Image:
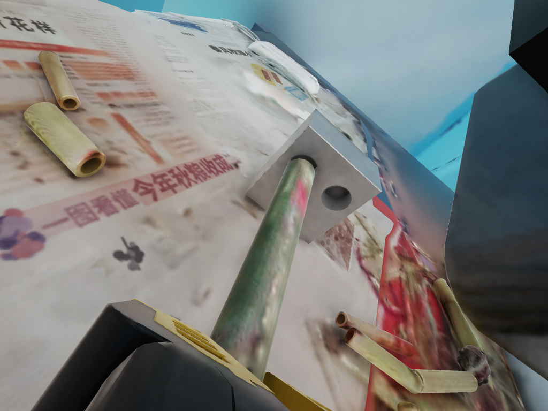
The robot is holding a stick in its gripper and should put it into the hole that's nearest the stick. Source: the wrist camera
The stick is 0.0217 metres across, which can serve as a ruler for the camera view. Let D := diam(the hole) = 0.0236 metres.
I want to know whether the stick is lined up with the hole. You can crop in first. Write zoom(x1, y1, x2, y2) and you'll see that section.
zoom(250, 120, 370, 240)
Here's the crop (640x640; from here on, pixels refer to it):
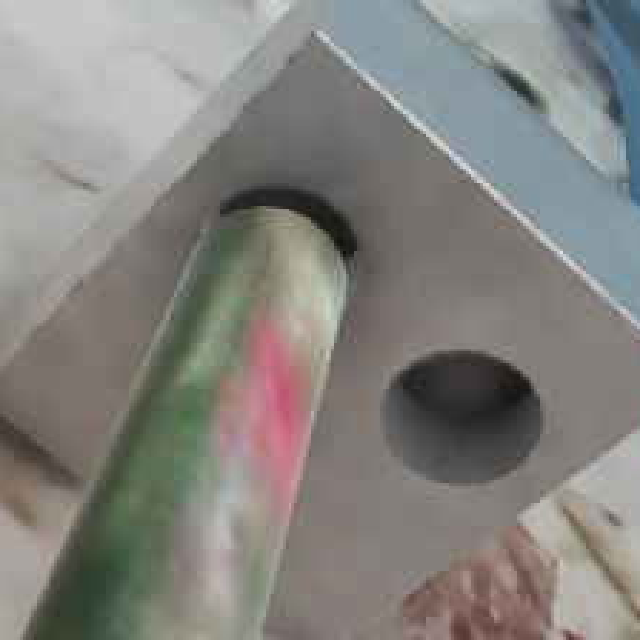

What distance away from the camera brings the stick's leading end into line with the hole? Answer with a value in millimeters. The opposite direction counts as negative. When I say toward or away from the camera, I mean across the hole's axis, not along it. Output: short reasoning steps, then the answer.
Leading end at (267, 278), hole at (277, 261)
Gap along the axis ≈ 9.1 mm
Pushed straight in, it lands at (277, 248)
Its miss has a component of 12.3 px towards the camera
Scale that way ≈ 6.27 px/mm
Offset = 12.3 / 6.27 = 2.0 mm
Final answer: +2.0
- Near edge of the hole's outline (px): (301, 188)
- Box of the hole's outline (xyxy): [196, 185, 359, 333]
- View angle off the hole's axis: 28°
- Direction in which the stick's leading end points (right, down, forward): [0.23, -0.54, 0.81]
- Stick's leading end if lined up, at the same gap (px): (267, 291)
